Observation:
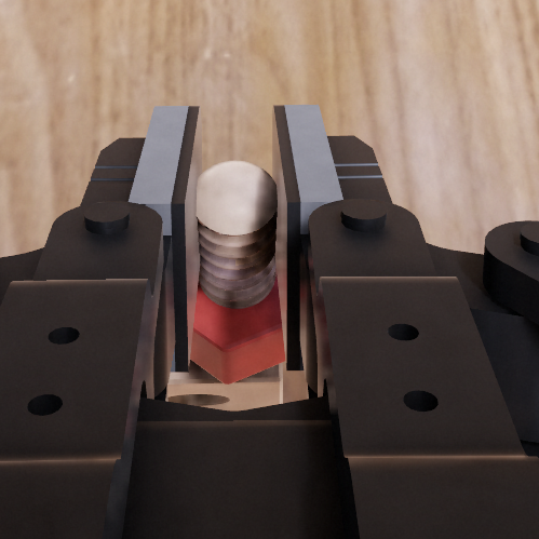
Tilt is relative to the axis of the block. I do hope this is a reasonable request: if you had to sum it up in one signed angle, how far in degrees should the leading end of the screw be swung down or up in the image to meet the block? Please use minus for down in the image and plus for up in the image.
+13.7°
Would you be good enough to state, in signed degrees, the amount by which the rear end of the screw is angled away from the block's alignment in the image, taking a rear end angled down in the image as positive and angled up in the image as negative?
-13.7°
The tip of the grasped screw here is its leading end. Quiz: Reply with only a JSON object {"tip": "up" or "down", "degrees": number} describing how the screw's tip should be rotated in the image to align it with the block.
{"tip": "up", "degrees": 13.7}
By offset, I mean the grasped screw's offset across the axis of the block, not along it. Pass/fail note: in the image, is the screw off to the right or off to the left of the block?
Off to the right
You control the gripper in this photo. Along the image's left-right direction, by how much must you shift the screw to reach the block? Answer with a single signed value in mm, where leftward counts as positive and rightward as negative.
+8 mm
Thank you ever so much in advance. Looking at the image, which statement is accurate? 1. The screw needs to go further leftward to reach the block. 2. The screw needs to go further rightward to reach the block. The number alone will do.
1
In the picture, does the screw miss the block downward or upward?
It misses downward in the picture.
